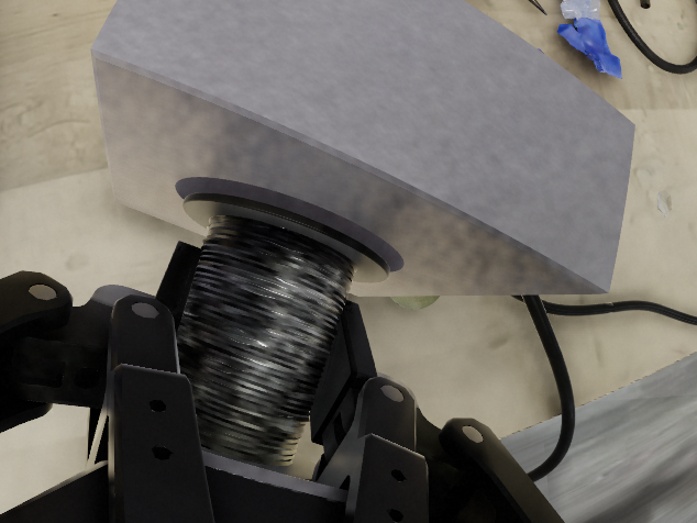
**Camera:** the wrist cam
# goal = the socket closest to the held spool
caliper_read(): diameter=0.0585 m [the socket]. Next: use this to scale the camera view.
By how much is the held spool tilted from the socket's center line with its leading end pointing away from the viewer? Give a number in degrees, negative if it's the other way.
0
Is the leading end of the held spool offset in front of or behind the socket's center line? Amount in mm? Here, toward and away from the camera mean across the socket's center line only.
behind, 6.3 mm
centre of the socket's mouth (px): (288, 229)
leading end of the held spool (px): (286, 237)
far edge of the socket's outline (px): (281, 249)
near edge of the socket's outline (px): (298, 198)
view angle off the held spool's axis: 78°
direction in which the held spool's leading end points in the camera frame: [0.33, -0.94, 0.11]
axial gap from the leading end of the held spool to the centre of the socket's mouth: 0.9 mm
